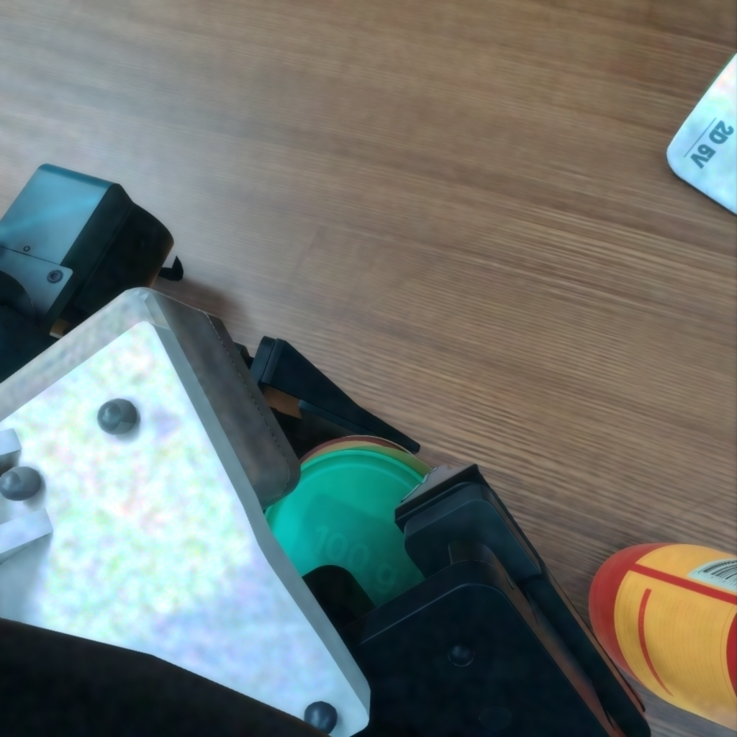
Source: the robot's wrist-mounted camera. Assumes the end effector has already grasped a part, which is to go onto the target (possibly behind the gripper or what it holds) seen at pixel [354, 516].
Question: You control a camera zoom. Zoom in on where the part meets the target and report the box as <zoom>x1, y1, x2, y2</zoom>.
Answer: <zoom>150, 360, 490, 700</zoom>
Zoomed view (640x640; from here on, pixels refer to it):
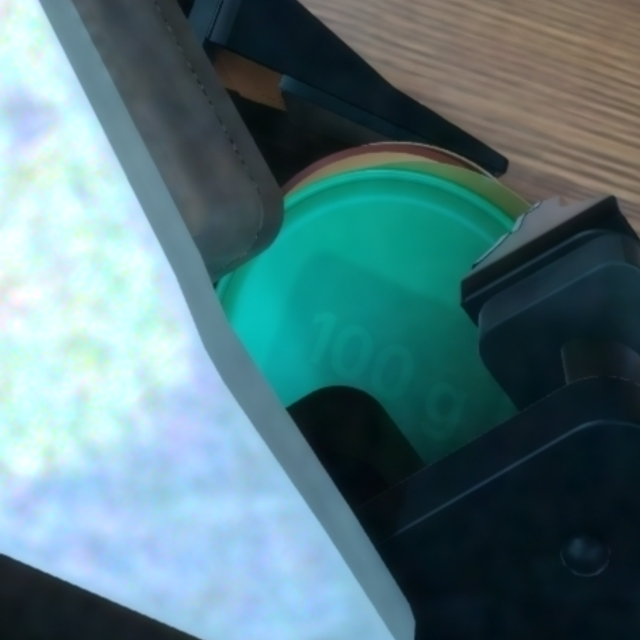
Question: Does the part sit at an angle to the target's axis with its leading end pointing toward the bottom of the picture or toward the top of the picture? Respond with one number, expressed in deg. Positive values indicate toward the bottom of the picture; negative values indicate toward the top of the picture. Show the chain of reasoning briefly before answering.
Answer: Leading end at [415, 347]
10 mm back along its center line: [400, 358]
If it were straight, that would be at [412, 349]
The difference has a component of 8.9 px toward the bottom of the picture
At about 6.02 px/mm, that's 8.9 / 6.02 = 1.5 mm
Its rear end leans asin(1.5 / 10) = 9° that way, so its leading end points toward the top of the picture
Answer: -9
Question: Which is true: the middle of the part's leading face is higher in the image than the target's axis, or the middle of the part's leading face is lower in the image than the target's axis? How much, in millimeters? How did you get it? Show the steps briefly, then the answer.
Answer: Leading end at [415, 347], target at [384, 294]
Gap along the axis ≈ 10.0 mm
Pushed straight on, it lands at [419, 345]
Its miss has a component of 51.0 px toward the bottom of the picture
Scale that way ≈ 5.4 px/mm
Offset = 51.0 / 5.4 = 9.4 mm
Answer: Lower, 9.4 mm
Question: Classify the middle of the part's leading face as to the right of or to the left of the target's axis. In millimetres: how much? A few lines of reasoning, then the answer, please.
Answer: Leading end at [415, 347], target at [384, 294]
Gap along the axis ≈ 10.0 mm
Pushed straight on, it lands at [419, 345]
Its miss has a component of 35.2 px to the right
Scale that way ≈ 5.19 px/mm
Offset = 35.2 / 5.19 = 6.8 mm
Answer: Right, 6.8 mm
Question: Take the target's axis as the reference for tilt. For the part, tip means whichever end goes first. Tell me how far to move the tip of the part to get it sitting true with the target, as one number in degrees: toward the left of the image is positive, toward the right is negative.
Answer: 12°
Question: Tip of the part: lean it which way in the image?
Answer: Left
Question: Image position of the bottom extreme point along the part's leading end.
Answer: [423, 541]
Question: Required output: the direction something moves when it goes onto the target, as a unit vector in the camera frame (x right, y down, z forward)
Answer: [0.07, 0.26, 0.96]
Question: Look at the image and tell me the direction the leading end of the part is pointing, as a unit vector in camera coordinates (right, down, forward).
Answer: [0.27, 0.10, 0.96]
